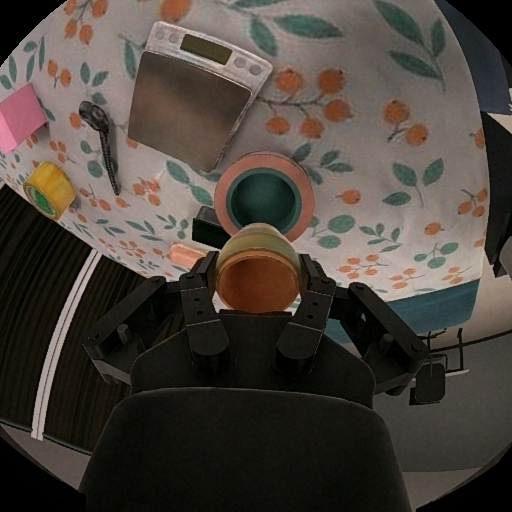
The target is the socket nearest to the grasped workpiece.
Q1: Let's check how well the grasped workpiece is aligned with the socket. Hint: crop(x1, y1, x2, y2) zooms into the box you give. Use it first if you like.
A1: crop(160, 140, 350, 330)
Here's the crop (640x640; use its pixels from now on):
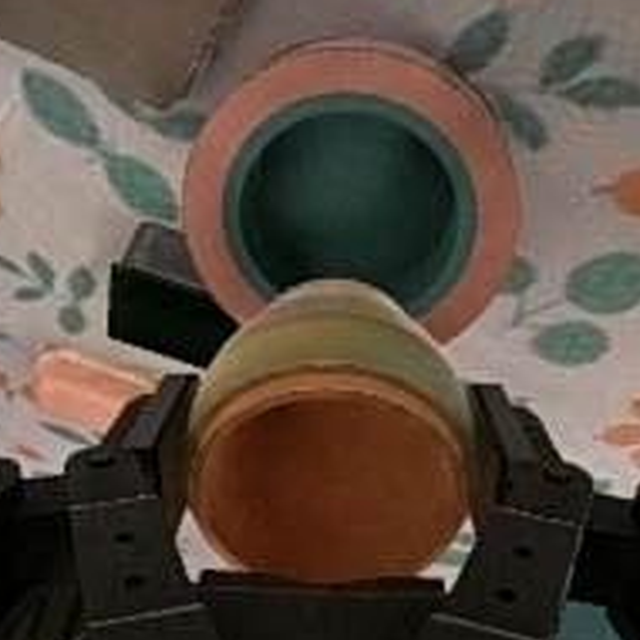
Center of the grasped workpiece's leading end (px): (334, 352)
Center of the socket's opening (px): (347, 219)
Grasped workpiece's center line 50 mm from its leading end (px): (328, 485)
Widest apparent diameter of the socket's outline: 220 px
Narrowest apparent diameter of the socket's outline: 205 px
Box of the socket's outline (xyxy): [239, 110, 459, 318]
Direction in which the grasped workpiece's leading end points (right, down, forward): [0.03, -0.54, 0.84]
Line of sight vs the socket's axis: 20°
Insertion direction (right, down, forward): [0.13, -0.53, 0.84]
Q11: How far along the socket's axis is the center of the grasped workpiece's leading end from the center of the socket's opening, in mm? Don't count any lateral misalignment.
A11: Hard to tell from this far: probably 24 to 44 mm. A closer look would settle it.
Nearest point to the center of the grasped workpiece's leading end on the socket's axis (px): (336, 258)
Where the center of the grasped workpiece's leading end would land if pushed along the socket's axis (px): (345, 304)
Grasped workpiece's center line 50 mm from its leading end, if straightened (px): (304, 481)
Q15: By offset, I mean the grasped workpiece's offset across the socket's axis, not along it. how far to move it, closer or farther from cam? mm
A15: closer, 24.2 mm
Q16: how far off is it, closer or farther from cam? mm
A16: farther, 24.2 mm
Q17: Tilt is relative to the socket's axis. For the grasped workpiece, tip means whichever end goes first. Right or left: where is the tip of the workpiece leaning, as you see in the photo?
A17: left
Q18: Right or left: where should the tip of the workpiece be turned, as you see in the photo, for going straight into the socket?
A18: right
